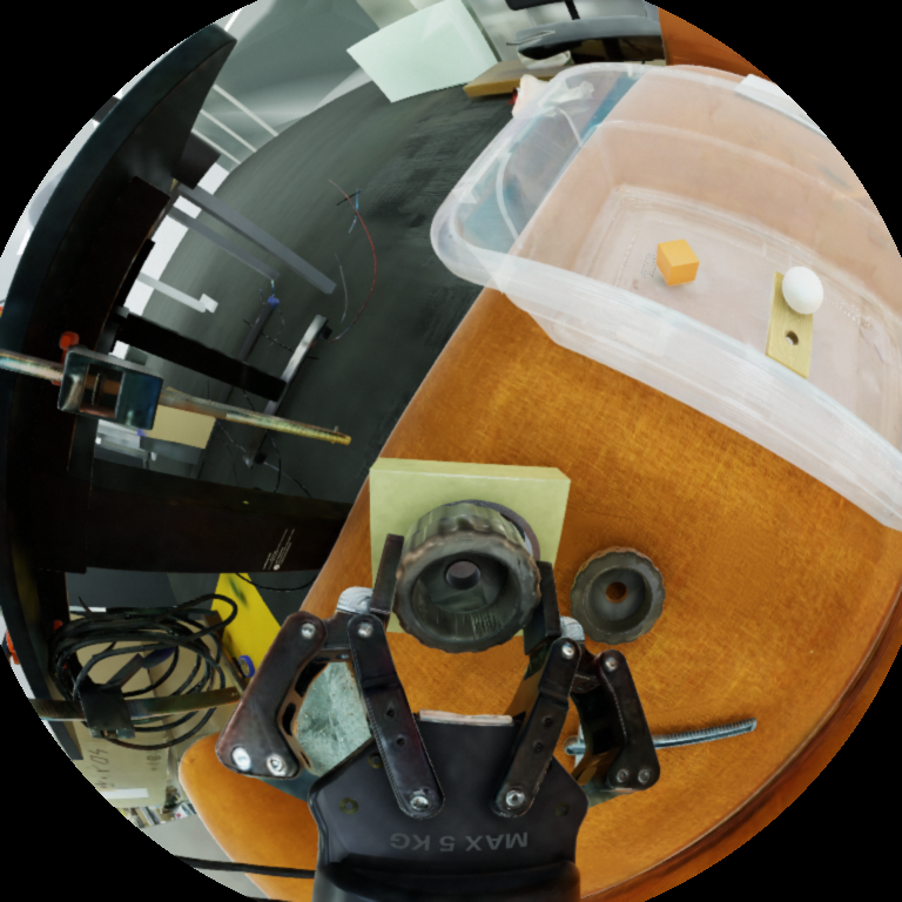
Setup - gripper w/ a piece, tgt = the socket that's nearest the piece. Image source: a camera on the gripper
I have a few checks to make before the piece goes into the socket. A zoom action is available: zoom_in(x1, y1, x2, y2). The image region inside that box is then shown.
zoom_in(350, 430, 600, 680)
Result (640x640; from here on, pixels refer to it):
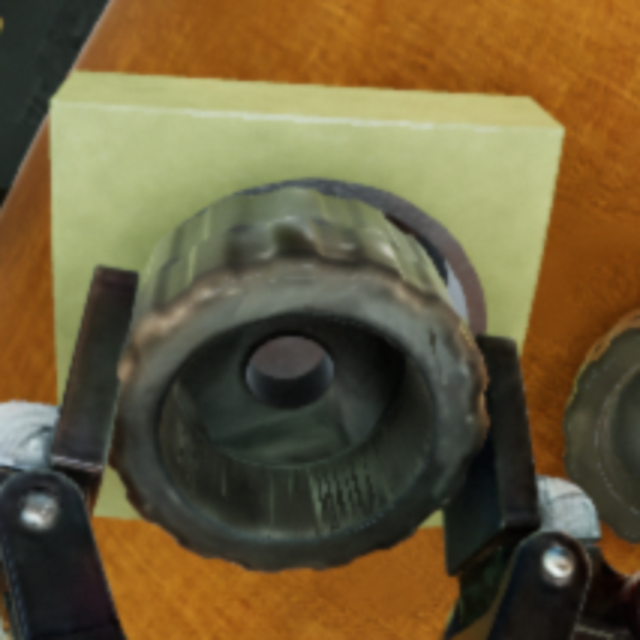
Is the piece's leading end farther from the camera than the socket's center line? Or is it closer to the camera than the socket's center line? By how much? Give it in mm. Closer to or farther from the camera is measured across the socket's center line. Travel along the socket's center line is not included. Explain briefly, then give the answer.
Leading end at [285, 343], socket at [307, 348]
Gap along the axis ≈ 11.6 mm
Pushed straight in, it lands at [283, 312]
Its miss has a component of 38.3 px closer to the camera
Scale that way ≈ 4.34 px/mm
Offset = 38.3 / 4.34 = 8.8 mm
Final answer: 8.8 mm closer
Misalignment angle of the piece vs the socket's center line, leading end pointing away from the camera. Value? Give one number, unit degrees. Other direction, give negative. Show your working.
Leading end at [285, 343]
30 mm back along its center line: [298, 436]
If it were straight, that would be at [294, 446]
The difference has a component of 9.8 px closer to the camera
At about 5.08 px/mm, that's 9.8 / 5.08 = 1.9 mm
Its tail end leans asin(1.9 / 30) = 4° that way, so its leading end points farther from the camera
Final answer: 4
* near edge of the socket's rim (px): [293, 199]
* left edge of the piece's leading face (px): [121, 358]
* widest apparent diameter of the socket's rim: 325 px
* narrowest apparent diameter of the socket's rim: 270 px
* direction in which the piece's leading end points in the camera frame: [-0.03, -0.16, 0.99]
